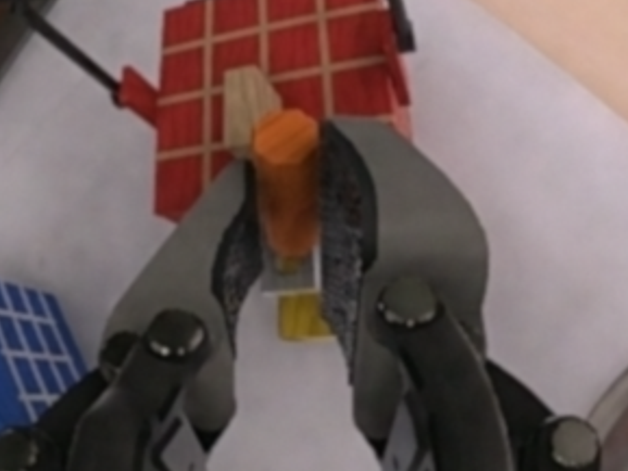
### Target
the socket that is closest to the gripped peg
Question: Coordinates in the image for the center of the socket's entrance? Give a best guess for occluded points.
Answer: (286,259)
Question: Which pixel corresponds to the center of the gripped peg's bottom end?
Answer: (295,257)
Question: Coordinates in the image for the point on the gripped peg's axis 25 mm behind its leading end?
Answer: (292,216)
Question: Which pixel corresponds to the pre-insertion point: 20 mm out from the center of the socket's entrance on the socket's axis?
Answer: (262,244)
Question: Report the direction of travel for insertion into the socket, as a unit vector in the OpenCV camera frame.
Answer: [0.34, 0.30, 0.89]
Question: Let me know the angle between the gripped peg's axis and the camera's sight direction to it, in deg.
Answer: 23
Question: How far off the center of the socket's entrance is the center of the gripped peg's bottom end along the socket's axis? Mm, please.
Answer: 1.2 mm
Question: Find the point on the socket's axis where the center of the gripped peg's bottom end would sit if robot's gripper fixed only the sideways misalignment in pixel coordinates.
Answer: (285,258)
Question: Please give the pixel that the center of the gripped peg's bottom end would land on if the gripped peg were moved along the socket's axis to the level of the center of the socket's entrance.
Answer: (297,258)
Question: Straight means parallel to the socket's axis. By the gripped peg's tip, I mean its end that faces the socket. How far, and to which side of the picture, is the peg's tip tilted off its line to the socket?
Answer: 15° to the left
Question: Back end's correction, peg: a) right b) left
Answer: b
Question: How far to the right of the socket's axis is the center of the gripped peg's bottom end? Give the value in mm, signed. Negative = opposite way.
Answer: 3.0
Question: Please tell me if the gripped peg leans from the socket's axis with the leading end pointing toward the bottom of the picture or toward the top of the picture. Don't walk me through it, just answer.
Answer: Down
